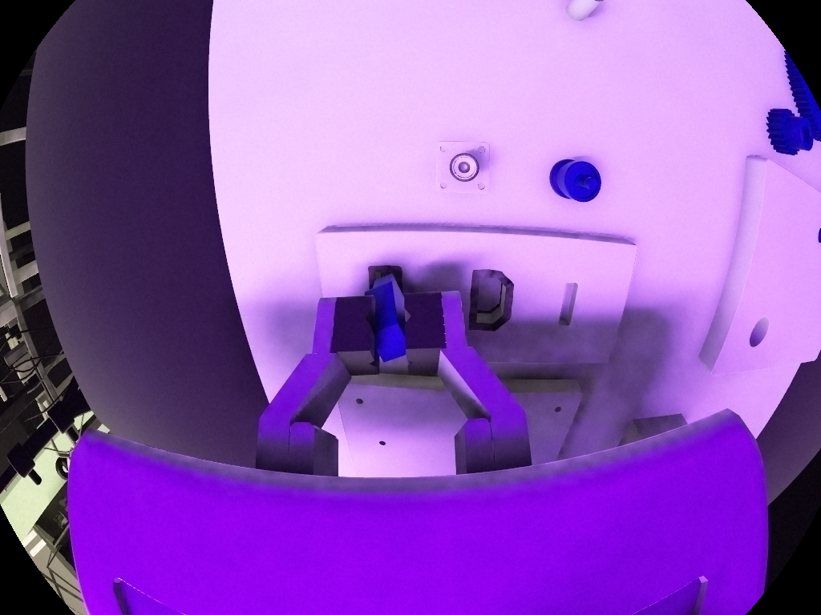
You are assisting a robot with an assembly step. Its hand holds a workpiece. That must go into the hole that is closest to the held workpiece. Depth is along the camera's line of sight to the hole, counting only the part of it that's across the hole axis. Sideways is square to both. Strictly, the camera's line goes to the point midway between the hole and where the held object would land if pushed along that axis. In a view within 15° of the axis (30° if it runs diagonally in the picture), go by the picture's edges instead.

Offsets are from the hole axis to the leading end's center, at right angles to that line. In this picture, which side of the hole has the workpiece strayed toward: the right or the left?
It has strayed toward the right.
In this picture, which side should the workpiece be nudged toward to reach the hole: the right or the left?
It should be nudged toward the left.
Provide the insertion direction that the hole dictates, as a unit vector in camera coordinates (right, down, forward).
[0.13, -0.44, 0.89]
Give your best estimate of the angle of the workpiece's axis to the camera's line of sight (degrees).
26 degrees
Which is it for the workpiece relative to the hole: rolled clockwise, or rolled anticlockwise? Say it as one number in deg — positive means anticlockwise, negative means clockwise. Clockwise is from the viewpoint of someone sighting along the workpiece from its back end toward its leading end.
22
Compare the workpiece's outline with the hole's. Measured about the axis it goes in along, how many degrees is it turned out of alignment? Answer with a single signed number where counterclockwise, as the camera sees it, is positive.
+22 degrees
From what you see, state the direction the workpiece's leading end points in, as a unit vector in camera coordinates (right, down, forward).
[0.00, -0.45, 0.89]
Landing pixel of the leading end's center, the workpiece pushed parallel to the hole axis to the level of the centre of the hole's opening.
[397, 295]
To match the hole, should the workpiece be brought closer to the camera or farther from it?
Farther
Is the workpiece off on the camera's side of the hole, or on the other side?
the camera's side
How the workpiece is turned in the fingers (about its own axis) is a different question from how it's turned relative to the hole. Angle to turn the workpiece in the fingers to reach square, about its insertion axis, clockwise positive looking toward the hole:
+21°
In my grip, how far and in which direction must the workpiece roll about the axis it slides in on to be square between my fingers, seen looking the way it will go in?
21° clockwise
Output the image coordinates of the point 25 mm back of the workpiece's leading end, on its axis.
[390, 340]
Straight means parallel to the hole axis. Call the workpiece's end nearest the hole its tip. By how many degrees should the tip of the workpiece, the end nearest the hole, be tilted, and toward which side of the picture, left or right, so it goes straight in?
7° to the right
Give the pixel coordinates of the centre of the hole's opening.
[386, 297]
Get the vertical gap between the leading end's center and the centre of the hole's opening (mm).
4.2 mm
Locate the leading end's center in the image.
[395, 300]
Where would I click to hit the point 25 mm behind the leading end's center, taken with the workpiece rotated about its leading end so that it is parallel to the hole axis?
[379, 338]
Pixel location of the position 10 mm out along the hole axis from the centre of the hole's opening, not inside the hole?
[380, 310]
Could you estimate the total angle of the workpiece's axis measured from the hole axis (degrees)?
7 degrees
